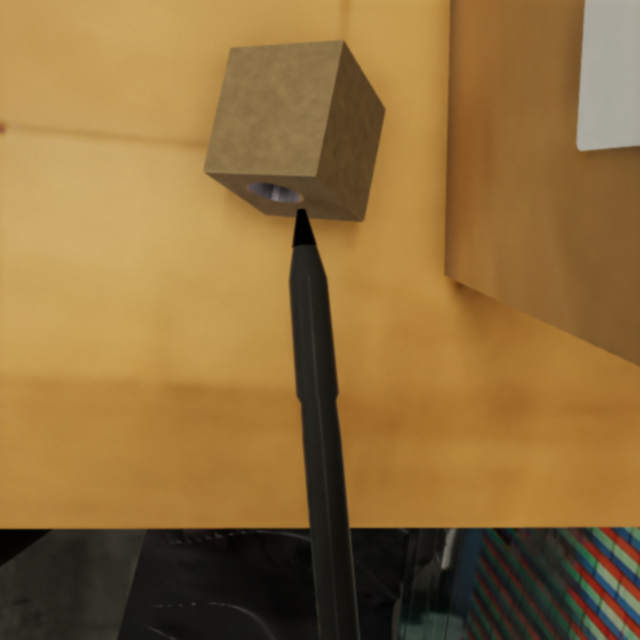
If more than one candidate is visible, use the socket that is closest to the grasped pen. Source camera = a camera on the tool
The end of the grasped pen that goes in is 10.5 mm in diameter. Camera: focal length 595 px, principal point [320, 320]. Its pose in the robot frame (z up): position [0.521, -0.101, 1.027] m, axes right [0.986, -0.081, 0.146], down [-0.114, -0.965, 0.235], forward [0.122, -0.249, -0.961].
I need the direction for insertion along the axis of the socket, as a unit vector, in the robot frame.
[0.31, 0.90, -0.30]
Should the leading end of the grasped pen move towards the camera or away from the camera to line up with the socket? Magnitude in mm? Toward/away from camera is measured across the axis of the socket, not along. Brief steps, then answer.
Leading end at [301, 209], socket at [274, 192]
Gap along the axis ≈ 3.1 mm
Pushed straight in, it lands at [303, 198]
Its miss has a component of 1.2 px towards the camera
Scale that way ≈ 1.13 px/mm
Offset = 1.2 / 1.13 = 1.1 mm
Answer: away, 1.1 mm
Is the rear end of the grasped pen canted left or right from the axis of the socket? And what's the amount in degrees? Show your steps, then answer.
Leading end at [301, 209]
50 mm back along its center line: [318, 403]
If it were straight, that would be at [262, 401]
The difference has a component of 56.0 px right
At about 3.95 px/mm, that's 56.0 / 3.95 = 14.2 mm
Its rear end leans asin(14.2 / 50) = 16° that way, so its leading end points left
Answer: right, 16°
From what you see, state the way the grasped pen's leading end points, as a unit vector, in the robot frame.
[0.03, 0.96, -0.29]
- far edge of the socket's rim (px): [273, 200]
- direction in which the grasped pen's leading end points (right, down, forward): [-0.09, -1.00, 0.04]
